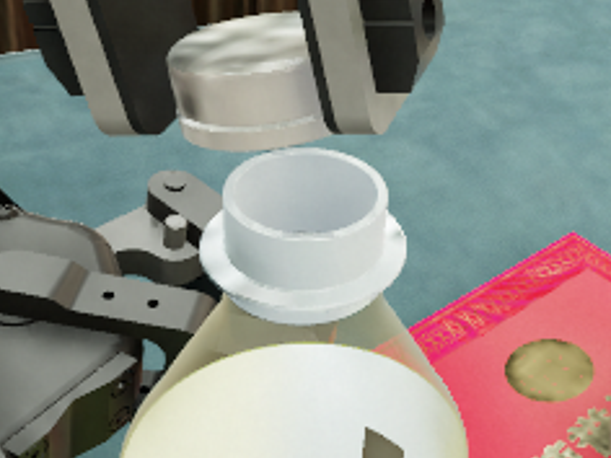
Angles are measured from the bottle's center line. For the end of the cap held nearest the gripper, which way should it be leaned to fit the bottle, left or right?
right

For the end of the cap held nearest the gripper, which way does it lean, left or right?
left

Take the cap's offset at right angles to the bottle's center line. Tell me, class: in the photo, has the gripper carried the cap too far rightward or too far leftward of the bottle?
It has carried it too far leftward.

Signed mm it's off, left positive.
4.3 mm

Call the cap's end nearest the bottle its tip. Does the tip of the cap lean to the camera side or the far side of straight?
It leans to the camera side, by 12°.

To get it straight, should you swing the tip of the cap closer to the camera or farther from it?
farther

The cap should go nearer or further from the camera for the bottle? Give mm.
Nearer, 2.5 mm.

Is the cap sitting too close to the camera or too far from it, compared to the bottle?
Too far

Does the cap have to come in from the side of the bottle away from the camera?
Yes
